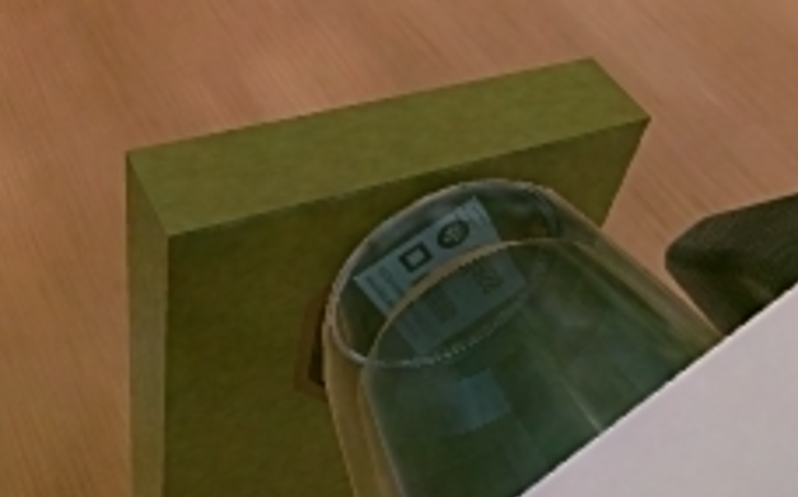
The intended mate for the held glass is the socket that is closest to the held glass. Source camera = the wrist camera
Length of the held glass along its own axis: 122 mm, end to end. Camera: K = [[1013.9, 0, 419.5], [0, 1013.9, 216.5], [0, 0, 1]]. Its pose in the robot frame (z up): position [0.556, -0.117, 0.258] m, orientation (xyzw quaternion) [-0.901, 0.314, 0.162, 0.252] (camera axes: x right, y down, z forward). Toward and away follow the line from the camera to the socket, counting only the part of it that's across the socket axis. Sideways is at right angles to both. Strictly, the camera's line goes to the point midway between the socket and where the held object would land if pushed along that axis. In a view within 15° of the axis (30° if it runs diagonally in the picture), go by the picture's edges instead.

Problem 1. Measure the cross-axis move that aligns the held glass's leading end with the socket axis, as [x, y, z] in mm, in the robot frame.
[-6.1, 0.0, -15.0]
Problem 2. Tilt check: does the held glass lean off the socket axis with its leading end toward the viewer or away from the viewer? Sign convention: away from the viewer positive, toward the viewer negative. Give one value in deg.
5
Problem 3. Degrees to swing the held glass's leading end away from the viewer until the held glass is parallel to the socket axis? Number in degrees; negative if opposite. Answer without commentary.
-5
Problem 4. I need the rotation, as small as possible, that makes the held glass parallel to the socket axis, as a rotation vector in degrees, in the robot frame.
[5, 0, 0]
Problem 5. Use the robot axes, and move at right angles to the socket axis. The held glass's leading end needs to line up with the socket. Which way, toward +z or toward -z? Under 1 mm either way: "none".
-z
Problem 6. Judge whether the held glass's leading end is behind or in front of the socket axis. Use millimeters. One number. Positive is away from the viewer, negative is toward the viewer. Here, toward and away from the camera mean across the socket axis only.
-16
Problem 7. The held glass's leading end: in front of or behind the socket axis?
in front
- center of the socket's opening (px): (440, 303)
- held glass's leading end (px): (441, 277)
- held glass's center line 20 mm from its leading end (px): (493, 355)
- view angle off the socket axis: 61°
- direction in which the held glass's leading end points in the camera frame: [-0.44, -0.64, 0.62]
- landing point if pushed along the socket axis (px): (430, 260)
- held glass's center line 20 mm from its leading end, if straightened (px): (498, 358)
